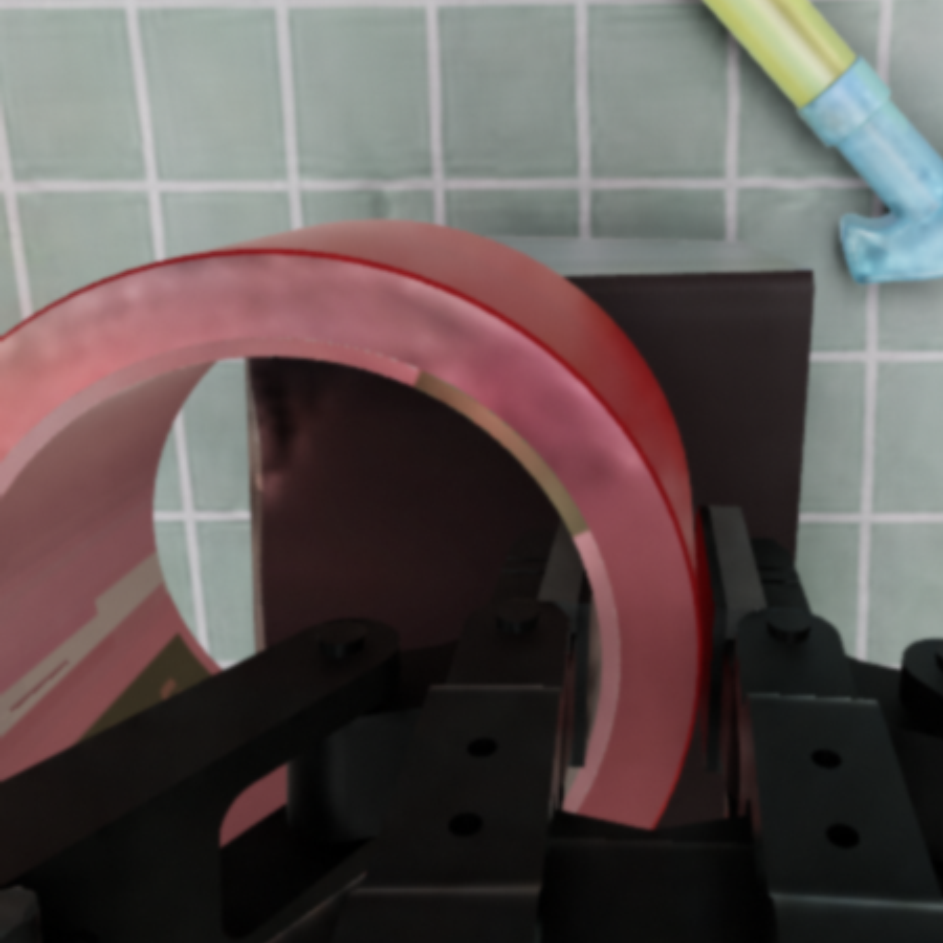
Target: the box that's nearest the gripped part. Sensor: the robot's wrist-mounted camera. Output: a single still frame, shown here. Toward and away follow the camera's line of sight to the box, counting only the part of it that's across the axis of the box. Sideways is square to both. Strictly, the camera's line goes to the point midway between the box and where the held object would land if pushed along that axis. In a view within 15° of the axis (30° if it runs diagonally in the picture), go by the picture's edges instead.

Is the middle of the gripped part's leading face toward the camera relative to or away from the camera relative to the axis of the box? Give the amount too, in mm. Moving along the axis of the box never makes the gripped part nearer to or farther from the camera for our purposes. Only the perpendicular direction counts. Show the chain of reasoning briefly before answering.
Leading end at (387, 524), box at (520, 587)
Gap along the axis ≈ 4.6 mm
Pushed straight on, it lands at (395, 512)
Its miss has a component of 15.5 px toward the camera
Scale that way ≈ 5.15 px/mm
Offset = 15.5 / 5.15 = 3.0 mm
Answer: Toward, 3.0 mm

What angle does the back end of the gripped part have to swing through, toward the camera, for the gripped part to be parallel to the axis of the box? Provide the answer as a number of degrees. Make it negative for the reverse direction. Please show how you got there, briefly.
Leading end at (387, 524)
30 mm back along its center line: (331, 611)
If it were straight, that would be at (323, 618)
The difference has a component of 9.6 px toward the camera
At about 6.34 px/mm, that's 9.6 / 6.34 = 1.5 mm
Its back end leans asin(1.5 / 30) = 3° that way, so its leading end points away from the camera
Answer: -3

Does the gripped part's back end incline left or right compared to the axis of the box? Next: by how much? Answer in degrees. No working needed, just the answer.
Right, 1 degree
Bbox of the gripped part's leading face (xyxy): [77, 218, 691, 800]
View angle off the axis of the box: 30 degrees
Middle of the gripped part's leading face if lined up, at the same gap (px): (516, 601)
